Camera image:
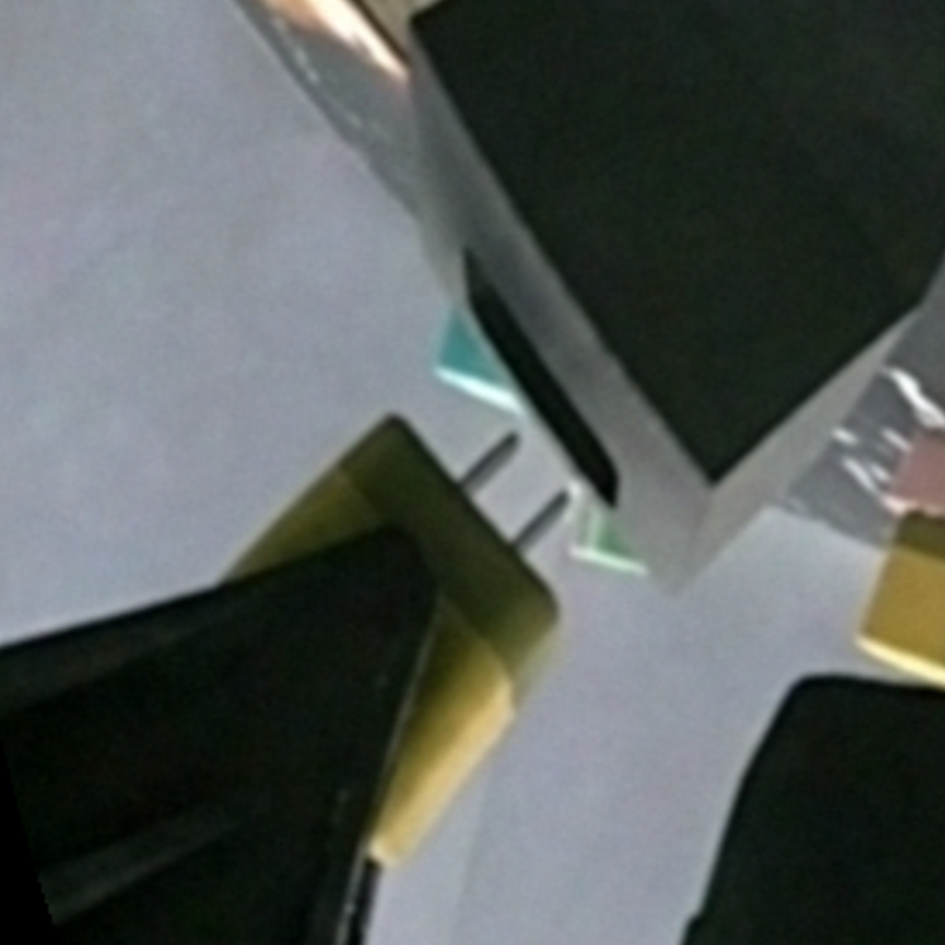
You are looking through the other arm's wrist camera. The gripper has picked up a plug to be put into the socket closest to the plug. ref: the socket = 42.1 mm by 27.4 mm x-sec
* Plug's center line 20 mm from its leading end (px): (459, 551)
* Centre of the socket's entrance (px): (535, 383)
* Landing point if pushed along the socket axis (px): (561, 449)
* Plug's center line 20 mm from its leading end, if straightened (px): (455, 551)
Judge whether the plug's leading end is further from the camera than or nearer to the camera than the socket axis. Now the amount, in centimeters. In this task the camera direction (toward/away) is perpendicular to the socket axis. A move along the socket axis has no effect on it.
Unclear from this view: probably between 0.80 cm further and 1.90 cm further. A closer look or another angle would help.
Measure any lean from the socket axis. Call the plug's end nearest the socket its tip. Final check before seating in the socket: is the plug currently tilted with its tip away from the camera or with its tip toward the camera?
It is tilted with its tip 10° away from the camera.
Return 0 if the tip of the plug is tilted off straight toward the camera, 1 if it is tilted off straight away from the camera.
1
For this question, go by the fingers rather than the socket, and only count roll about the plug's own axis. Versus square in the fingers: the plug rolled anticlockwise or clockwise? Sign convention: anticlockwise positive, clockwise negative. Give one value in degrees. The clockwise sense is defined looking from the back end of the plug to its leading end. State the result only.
+8
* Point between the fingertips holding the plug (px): (450, 665)
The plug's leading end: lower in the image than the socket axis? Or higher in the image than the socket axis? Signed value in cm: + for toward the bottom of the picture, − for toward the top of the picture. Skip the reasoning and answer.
+1.02
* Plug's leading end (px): (542, 467)
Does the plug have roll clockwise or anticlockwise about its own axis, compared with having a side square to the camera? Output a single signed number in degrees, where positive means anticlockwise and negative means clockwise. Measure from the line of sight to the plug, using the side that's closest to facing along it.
+19
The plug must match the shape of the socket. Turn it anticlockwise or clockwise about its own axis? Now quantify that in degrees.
Clockwise, 6°
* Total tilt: 10°
